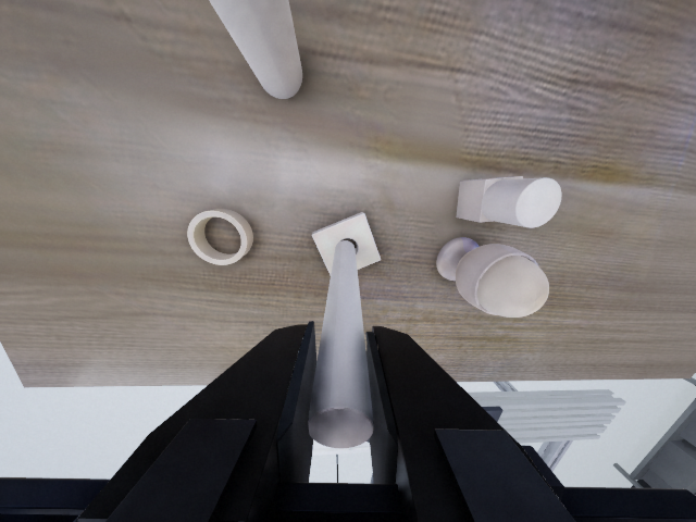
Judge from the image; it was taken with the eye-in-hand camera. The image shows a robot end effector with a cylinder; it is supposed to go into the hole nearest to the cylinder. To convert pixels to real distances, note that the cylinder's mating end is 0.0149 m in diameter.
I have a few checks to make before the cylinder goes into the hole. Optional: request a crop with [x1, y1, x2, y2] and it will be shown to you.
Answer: [290, 190, 400, 300]
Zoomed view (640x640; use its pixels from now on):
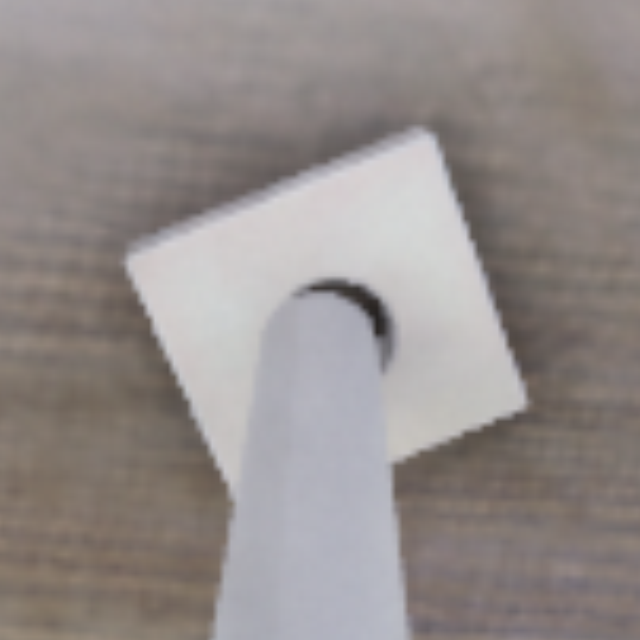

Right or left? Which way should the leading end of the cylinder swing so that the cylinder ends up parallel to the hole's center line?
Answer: Left

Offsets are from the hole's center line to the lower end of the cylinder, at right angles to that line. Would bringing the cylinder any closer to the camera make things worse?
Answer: Yes

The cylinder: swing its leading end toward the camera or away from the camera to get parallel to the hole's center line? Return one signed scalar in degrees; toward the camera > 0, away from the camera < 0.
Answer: -2

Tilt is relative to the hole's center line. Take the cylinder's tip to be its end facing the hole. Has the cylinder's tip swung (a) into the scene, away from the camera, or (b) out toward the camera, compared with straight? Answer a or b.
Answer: b

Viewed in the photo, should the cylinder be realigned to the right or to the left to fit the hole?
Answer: Right
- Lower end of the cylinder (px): (318, 347)
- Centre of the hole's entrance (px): (334, 340)
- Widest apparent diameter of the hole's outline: 122 px
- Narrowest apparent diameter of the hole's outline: 116 px
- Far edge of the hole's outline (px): (353, 394)
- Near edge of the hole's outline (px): (313, 283)
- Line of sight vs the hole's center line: 17 degrees
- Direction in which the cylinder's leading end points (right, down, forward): [0.01, -0.39, 0.92]

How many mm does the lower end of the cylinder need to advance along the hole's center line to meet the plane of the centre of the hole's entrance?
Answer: Can't tell exactly at this size: roughly 13 to 31 mm. A closer look would help.
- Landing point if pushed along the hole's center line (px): (307, 313)
